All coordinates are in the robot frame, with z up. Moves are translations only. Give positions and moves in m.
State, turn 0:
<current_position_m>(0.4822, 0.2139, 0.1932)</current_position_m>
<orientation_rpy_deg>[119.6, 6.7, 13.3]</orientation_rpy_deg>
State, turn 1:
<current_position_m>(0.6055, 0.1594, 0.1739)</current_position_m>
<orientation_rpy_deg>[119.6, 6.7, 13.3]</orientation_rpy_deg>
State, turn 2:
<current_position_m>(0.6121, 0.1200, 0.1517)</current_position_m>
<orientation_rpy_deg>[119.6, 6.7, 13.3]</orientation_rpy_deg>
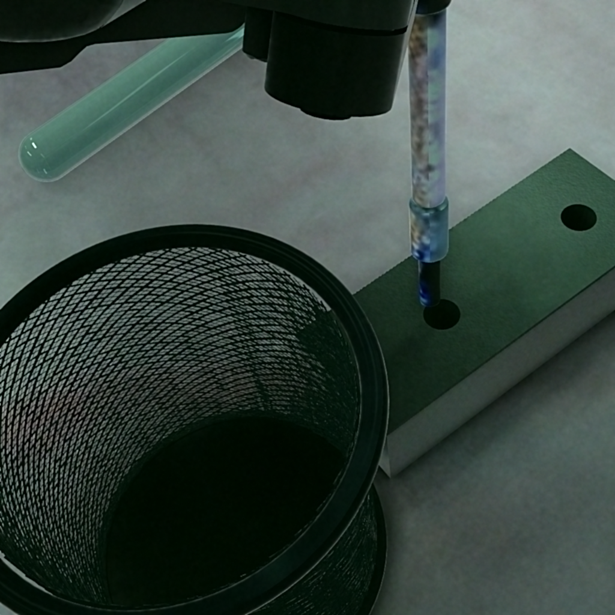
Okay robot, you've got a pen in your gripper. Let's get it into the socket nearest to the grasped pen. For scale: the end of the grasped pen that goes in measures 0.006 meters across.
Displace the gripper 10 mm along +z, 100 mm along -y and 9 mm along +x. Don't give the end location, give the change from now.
(0.0090, -0.1000, 0.0100)

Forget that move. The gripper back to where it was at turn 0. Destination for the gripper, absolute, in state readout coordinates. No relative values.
(0.4822, 0.2139, 0.1932)
